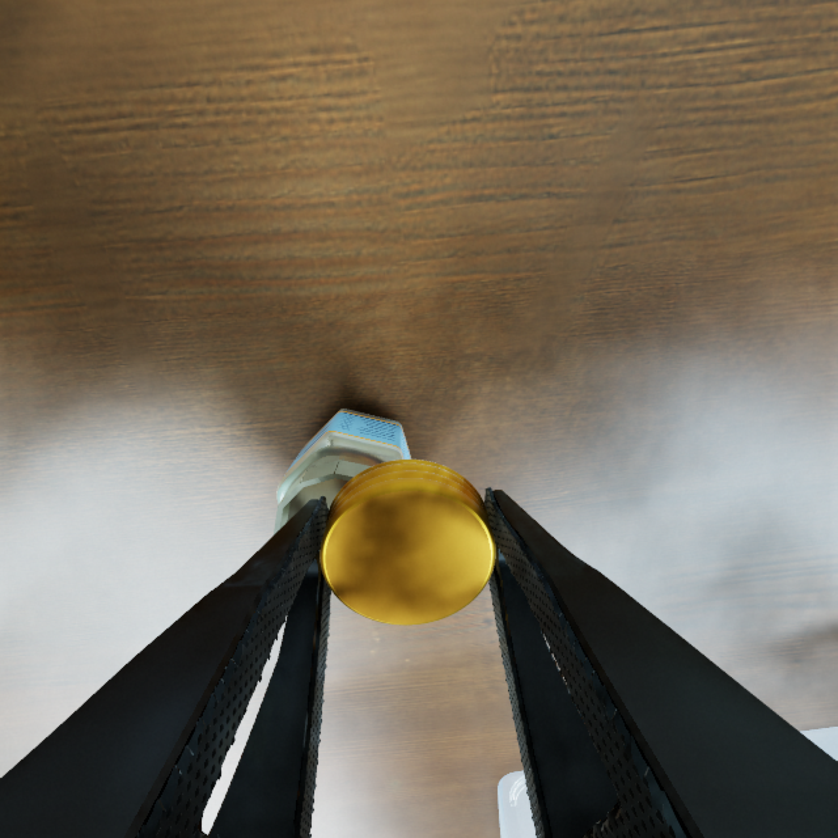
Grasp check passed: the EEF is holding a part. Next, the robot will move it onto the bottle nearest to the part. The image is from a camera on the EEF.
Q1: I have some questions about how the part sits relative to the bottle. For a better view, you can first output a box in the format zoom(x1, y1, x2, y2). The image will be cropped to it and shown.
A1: zoom(150, 210, 640, 700)
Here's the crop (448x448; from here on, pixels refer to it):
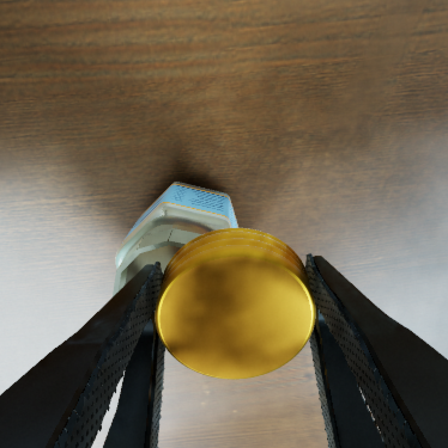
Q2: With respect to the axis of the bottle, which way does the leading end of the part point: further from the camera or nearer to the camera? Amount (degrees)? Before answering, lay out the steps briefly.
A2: If it were straight, the part would be seen about 35° from end-on
It's seen about 37° from end-on
Its rear end leans 37 - 35 = 2° further from the camera, so its leading end points nearer to the camera
=> 2 degrees nearer
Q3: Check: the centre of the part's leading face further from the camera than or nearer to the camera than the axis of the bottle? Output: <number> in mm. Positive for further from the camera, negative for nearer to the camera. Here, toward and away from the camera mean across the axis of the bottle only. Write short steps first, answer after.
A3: Leading end at (235, 292), bottle at (173, 295)
Gap along the axis ≈ 4.3 mm
Pushed straight on, it lands at (235, 283)
Its miss has a component of 18.3 px nearer to the camera
Scale that way ≈ 2.96 px/mm
Offset = 18.3 / 2.96 = 6.2 mm
=> -6.2
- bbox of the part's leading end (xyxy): [160, 226, 308, 349]
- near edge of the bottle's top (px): (179, 241)
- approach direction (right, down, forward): [-0.03, -0.31, 0.95]
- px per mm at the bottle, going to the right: 3.5
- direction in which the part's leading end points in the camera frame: [-0.04, -0.35, 0.93]
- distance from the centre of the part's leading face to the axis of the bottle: 18.4 mm
